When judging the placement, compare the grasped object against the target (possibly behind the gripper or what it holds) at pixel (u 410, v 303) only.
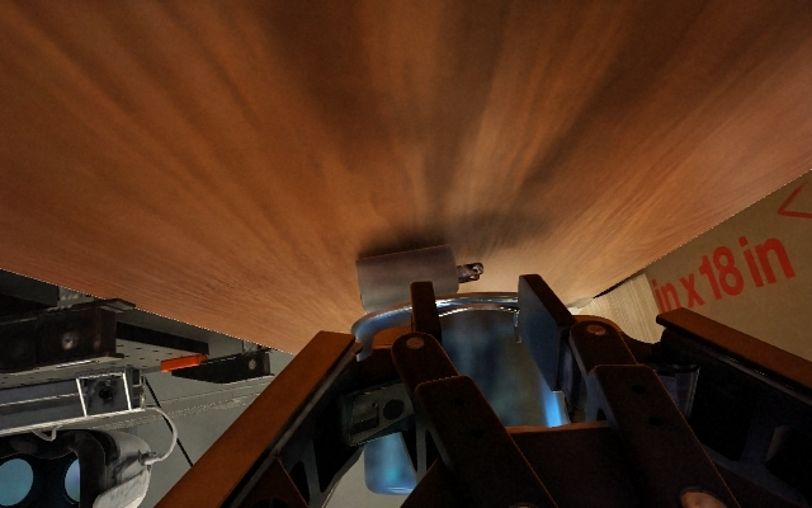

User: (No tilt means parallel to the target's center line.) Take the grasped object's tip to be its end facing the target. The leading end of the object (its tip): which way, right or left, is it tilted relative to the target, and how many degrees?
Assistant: Right, 5°

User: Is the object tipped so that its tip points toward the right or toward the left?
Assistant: Its tip points toward the right.

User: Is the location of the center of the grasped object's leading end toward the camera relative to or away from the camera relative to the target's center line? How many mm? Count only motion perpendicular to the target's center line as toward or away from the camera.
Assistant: Unclear from this view: somewhere between 18.0 mm toward and 3.0 mm toward. I'd look again from closer, or from another side.

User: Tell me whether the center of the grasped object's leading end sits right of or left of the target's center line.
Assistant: Right

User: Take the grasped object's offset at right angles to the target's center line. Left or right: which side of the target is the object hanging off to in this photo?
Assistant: right

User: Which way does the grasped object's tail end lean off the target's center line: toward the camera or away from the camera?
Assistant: Toward

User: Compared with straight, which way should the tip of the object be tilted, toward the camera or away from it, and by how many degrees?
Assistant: Toward the camera, 6°
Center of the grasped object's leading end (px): [454, 322]
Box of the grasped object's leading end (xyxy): [350, 290, 560, 344]
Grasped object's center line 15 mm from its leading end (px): [457, 354]
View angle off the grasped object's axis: 77 degrees
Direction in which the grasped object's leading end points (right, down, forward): [-0.08, -0.93, 0.37]
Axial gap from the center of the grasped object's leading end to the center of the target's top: 14.9 mm
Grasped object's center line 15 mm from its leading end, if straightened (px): [460, 354]
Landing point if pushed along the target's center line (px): [447, 291]
